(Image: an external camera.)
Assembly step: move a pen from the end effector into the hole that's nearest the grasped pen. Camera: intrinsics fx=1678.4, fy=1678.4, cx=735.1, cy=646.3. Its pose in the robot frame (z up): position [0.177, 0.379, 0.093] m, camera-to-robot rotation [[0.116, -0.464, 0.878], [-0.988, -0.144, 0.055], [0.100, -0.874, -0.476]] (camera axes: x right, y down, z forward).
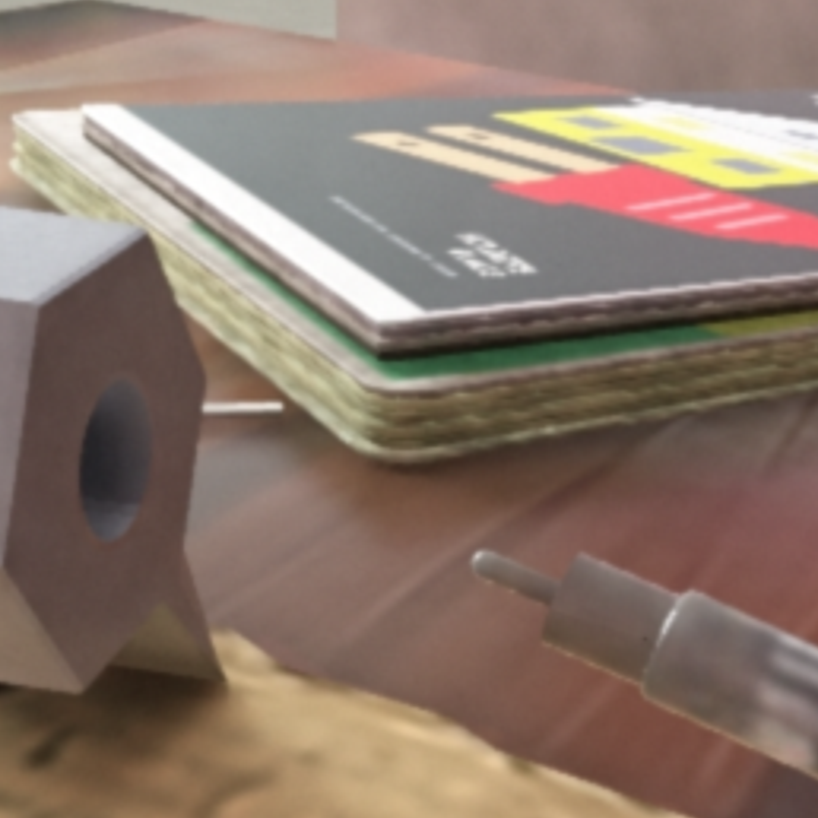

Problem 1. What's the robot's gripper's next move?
Tilt the pen's rear end 16° toward the top of the picture, pivoting on its leading end. Shift the pen 0.0037 m toward the top of the picture and 0.0015 m away from the viewer. Then slide it straight in.

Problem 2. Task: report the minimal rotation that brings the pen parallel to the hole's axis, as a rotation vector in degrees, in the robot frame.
[-14, 0, 8]

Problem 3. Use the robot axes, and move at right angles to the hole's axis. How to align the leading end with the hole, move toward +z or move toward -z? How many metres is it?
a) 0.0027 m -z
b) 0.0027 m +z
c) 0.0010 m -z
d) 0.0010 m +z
b

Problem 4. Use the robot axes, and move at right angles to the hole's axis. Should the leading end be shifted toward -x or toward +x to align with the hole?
+x

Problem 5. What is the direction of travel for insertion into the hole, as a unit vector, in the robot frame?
[0.00, 1.00, 0.00]

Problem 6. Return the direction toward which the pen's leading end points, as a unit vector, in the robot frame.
[0.14, 0.96, 0.24]
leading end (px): [473, 559]
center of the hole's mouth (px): [117, 461]
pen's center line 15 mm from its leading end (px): [644, 636]
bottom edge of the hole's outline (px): [106, 541]
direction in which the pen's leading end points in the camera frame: [-0.91, -0.41, 0.06]
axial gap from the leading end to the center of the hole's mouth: 0.0304 m
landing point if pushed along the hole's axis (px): [103, 505]
